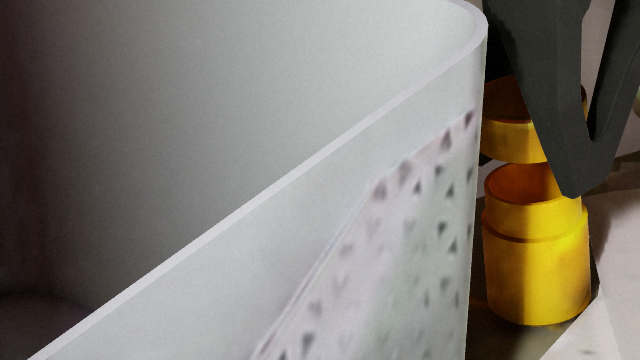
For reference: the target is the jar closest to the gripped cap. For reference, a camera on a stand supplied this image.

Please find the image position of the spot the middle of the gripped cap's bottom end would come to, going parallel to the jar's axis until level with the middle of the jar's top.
[534, 188]

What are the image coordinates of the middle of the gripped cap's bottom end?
[531, 135]

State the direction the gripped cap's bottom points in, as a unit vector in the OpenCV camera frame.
[0.13, 0.87, 0.48]

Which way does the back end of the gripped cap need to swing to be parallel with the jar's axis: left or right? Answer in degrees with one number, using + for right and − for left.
+1

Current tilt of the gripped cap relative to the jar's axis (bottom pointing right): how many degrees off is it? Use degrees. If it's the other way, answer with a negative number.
+1

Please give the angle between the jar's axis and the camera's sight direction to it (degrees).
61°

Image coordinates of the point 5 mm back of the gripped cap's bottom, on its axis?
[529, 117]

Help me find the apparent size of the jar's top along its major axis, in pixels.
96 px

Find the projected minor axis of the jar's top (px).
47 px

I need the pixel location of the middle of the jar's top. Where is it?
[531, 181]

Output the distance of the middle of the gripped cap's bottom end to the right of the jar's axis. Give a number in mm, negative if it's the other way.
+0.6

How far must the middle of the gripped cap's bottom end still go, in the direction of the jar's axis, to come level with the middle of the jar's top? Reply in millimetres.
15.2 mm

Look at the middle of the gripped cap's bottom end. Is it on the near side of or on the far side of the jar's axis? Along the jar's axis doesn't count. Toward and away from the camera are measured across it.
Near side

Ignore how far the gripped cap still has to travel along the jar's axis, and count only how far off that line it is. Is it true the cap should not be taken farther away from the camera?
No

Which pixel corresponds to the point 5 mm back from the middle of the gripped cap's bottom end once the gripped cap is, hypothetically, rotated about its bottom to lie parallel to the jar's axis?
[530, 117]

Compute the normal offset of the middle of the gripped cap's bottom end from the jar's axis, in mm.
3.8 mm
